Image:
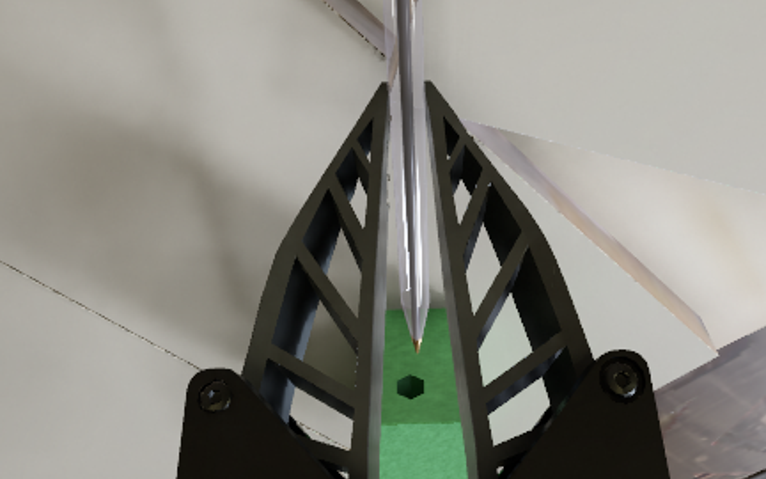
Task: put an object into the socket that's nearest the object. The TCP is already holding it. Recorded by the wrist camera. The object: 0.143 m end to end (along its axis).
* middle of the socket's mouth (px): (410, 386)
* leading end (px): (417, 352)
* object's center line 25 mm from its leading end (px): (414, 281)
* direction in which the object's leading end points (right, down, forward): [0.04, 0.78, 0.62]
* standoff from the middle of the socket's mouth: 15.7 mm
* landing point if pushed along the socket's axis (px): (418, 391)
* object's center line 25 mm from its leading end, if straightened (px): (414, 280)
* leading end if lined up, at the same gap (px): (408, 347)
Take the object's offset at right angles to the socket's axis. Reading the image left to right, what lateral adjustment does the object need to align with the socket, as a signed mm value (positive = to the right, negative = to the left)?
-2.2 mm
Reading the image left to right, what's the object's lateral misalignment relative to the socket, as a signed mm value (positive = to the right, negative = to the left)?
+2.2 mm
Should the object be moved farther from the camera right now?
Yes
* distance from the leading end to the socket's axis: 2.8 mm
